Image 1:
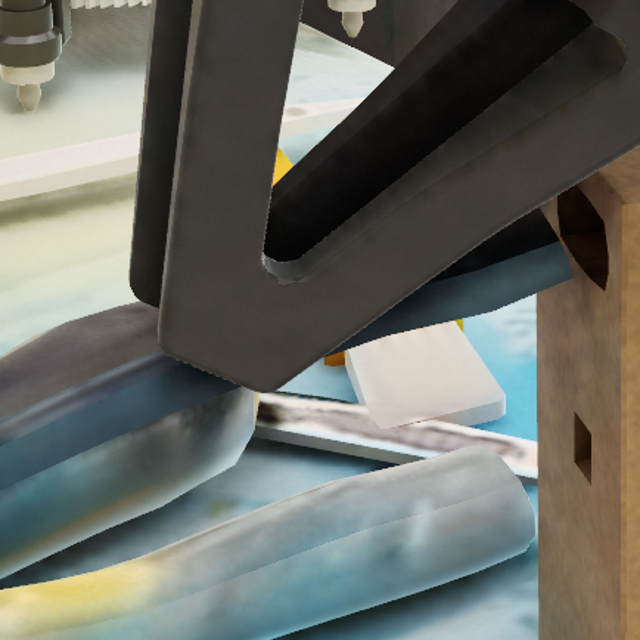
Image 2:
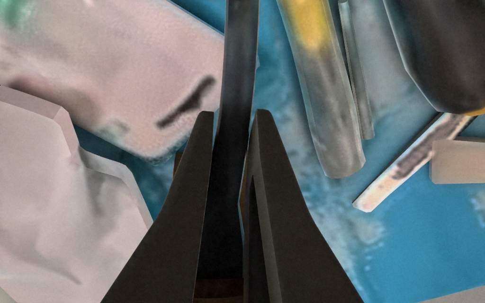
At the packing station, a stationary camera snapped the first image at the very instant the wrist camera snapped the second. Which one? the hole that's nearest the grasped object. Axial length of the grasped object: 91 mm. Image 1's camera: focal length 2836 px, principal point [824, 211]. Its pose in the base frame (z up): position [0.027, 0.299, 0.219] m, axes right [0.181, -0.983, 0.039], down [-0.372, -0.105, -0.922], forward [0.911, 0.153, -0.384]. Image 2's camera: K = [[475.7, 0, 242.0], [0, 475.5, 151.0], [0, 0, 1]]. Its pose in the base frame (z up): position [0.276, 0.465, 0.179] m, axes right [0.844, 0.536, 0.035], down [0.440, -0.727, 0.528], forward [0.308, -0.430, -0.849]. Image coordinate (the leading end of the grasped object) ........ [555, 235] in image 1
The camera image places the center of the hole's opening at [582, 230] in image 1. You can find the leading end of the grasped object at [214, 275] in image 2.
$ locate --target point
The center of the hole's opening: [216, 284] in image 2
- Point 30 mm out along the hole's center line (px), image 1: [330, 259]
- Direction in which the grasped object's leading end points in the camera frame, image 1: [0.91, -0.39, 0.13]
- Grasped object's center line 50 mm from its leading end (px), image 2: [226, 91]
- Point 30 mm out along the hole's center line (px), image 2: [213, 197]
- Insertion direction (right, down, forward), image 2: [-0.01, 0.85, 0.53]
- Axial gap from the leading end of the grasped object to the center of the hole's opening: 3.5 mm
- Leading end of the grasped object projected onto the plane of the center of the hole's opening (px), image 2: [214, 284]
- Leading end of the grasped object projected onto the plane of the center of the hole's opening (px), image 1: [583, 232]
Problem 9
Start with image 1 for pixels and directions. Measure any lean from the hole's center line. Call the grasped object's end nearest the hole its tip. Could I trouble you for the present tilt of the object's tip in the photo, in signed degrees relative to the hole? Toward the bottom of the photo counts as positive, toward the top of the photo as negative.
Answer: -16.2°
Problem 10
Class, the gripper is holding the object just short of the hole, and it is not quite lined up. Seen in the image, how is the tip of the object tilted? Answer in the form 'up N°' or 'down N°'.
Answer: up 16.2°
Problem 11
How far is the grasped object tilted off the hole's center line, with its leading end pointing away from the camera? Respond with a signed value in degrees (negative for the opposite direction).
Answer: -12.8
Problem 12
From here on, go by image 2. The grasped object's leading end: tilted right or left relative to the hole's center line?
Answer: Left
